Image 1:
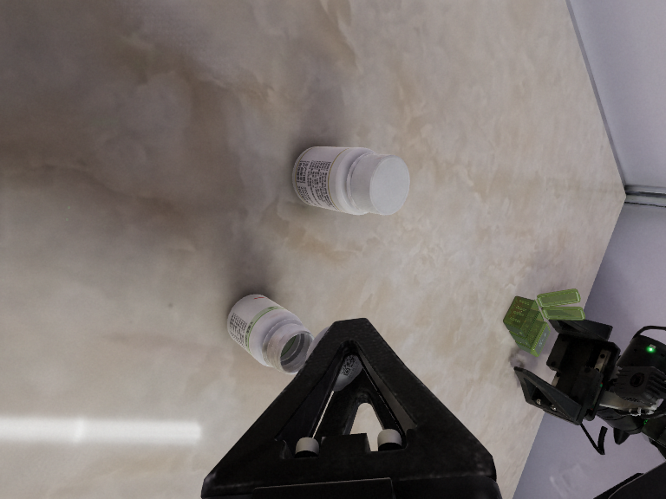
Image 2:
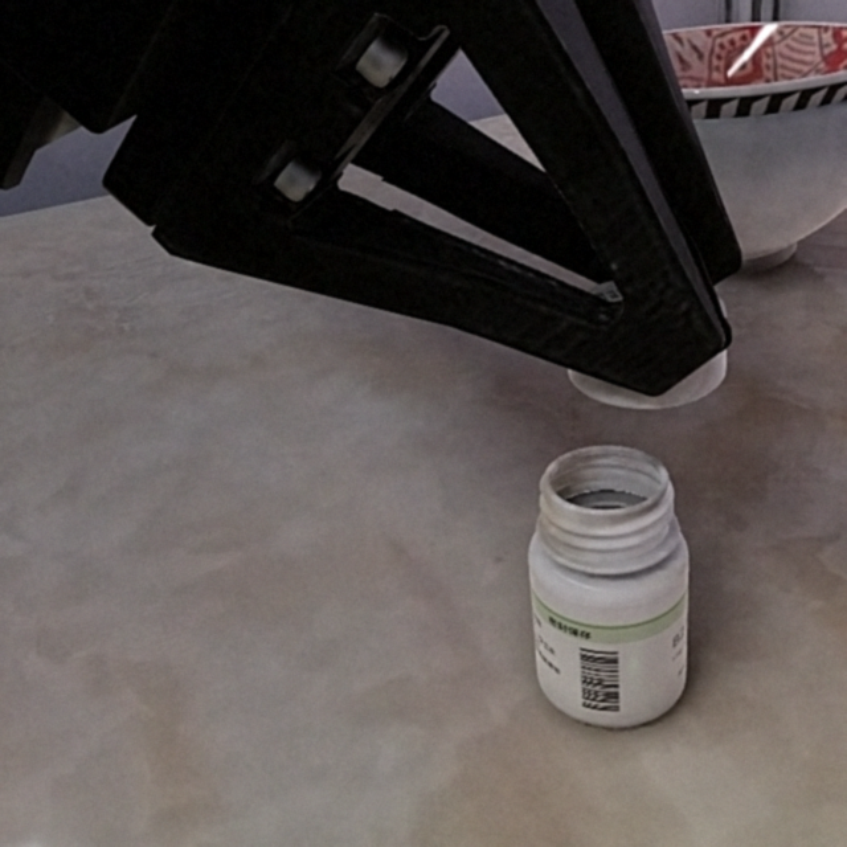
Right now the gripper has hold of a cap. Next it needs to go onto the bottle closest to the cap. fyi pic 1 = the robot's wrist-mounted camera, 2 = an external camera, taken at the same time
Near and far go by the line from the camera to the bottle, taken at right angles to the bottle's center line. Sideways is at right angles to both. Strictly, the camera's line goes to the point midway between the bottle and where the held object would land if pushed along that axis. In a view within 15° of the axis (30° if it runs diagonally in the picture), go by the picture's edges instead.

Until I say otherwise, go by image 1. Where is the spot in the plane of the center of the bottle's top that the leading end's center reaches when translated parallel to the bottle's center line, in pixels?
(303, 335)
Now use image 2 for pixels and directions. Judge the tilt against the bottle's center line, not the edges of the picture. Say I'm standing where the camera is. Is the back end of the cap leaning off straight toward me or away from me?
Toward
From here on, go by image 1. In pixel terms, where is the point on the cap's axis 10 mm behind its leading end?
(344, 362)
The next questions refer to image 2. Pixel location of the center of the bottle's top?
(604, 477)
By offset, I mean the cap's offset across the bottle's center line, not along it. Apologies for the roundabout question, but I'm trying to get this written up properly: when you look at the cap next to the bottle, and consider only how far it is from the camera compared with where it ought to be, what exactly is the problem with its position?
It's too far from the camera
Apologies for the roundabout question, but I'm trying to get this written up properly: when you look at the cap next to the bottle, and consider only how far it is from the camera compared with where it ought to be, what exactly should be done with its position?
Move it closer to the camera
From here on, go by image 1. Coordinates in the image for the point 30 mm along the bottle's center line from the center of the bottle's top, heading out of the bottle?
(339, 383)
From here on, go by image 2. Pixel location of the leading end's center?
(645, 367)
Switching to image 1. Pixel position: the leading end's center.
(328, 351)
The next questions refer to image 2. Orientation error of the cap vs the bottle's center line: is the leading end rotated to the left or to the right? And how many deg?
1° left
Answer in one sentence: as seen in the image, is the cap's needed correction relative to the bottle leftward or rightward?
Its needed correction is leftward.
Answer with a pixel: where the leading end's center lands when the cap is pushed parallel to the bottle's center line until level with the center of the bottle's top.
(645, 460)
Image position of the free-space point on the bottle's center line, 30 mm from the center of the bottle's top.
(600, 321)
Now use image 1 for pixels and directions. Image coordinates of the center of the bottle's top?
(297, 353)
